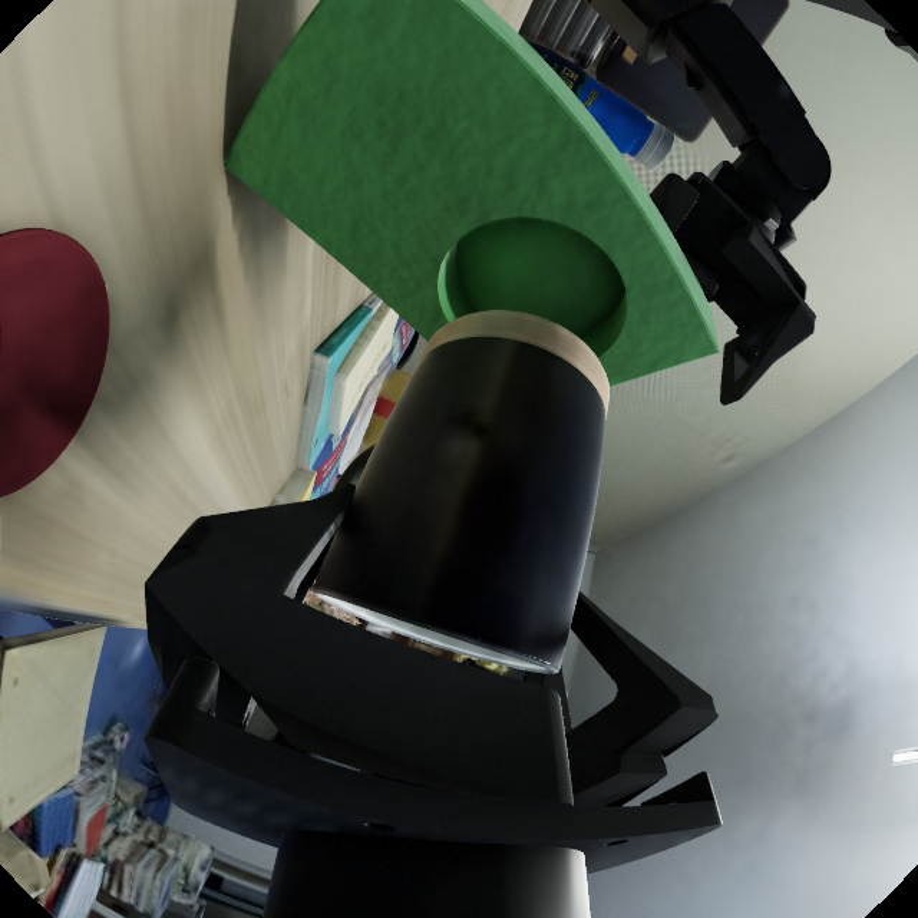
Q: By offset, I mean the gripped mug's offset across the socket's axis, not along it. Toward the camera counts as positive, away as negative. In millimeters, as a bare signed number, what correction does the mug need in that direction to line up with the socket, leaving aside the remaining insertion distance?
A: 19
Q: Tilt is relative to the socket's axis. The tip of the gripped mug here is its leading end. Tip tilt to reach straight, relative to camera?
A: 2° away from the camera.
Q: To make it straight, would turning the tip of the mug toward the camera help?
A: No
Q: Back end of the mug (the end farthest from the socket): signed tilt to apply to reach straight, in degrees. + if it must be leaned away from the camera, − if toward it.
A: -2°
